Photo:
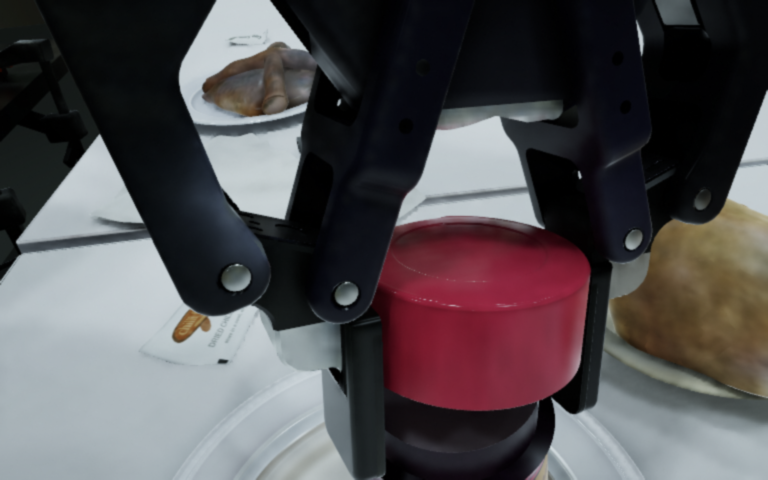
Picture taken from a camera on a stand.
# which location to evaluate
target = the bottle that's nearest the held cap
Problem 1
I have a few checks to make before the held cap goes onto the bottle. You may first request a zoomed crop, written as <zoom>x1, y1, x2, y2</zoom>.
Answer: <zoom>230, 70, 640, 480</zoom>
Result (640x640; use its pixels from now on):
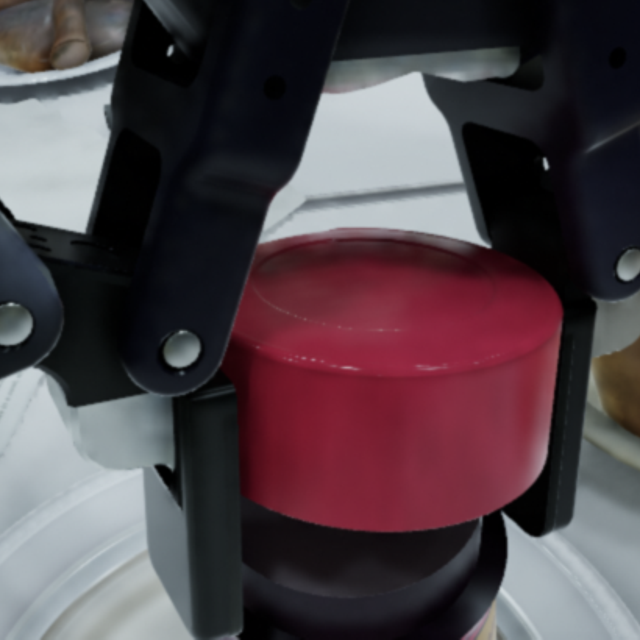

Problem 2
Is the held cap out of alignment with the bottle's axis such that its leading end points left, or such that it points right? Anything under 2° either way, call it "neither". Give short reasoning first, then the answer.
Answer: Leading end at [364, 423]
20 mm back along its center line: [370, 294]
If it were straight, that would be at [363, 313]
The difference has a component of 8.2 px right
At about 7.61 px/mm, that's 8.2 / 7.61 = 1.1 mm
Its back end leans asin(1.1 / 20) = 3° that way, so its leading end points left
So: Left

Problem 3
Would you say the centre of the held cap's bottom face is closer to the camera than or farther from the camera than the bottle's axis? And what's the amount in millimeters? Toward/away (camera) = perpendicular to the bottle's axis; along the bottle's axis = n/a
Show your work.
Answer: Leading end at [364, 423], bottle at [341, 477]
Gap along the axis ≈ 12.5 mm
Pushed straight on, it lands at [365, 484]
Its miss has a component of 6.7 px closer to the camera
Scale that way ≈ 5.05 px/mm
Offset = 6.7 / 5.05 = 1.3 mm
So: 1.3 mm closer

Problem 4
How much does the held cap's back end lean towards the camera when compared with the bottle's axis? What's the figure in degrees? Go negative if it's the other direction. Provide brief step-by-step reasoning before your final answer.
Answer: If it were straight, the held cap would be seen about 45° from end-on
It's seen about 59° from end-on
Its back end leans 59 - 45 = 14° farther from the camera, so its leading end points closer to the camera
So: -14
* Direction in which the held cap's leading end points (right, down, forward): [0.01, 0.93, 0.36]
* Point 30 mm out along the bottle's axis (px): [337, 322]
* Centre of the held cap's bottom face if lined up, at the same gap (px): [340, 417]
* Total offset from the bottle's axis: 3.8 mm
